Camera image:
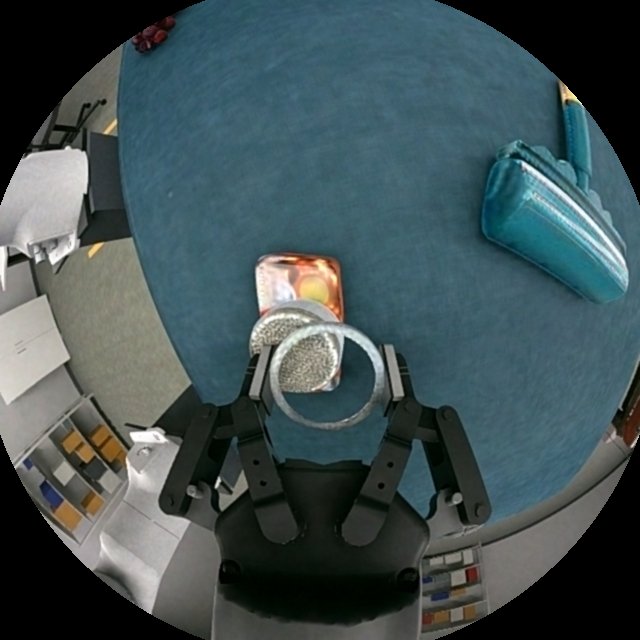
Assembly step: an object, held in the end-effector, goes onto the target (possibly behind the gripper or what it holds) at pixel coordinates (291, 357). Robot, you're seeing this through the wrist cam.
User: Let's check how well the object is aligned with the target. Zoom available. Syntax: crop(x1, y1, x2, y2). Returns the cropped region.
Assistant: crop(220, 230, 470, 480)
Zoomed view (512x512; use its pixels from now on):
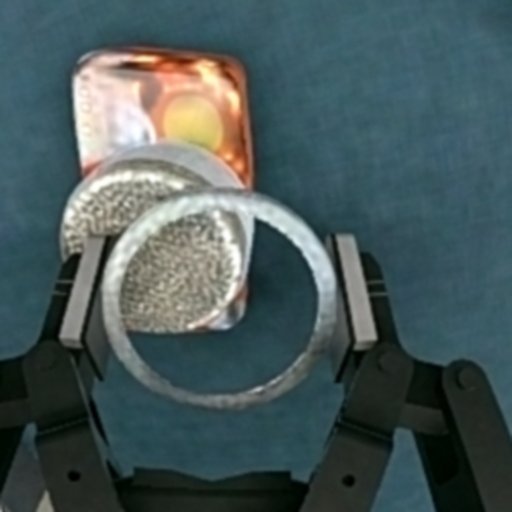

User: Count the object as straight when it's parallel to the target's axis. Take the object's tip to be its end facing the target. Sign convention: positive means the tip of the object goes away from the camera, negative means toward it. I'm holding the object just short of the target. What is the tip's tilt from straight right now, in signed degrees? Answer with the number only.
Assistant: 16

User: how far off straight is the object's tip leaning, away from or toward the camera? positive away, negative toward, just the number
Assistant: +16°

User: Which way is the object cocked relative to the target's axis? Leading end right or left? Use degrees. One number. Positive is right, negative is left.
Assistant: 0

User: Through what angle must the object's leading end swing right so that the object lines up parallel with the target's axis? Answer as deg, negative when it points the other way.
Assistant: 0

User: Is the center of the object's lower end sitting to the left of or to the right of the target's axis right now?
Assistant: Right

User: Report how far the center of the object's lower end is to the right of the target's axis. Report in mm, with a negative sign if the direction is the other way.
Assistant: 23.0
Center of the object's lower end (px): (219, 300)
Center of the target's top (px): (146, 261)
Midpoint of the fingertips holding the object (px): (220, 259)
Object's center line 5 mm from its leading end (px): (219, 306)
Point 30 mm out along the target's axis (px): (115, 323)
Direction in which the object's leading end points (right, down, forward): [0.06, -0.11, 0.99]
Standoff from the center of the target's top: 9.5 mm
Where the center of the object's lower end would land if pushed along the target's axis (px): (223, 281)
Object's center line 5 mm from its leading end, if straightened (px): (217, 310)
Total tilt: 16 degrees
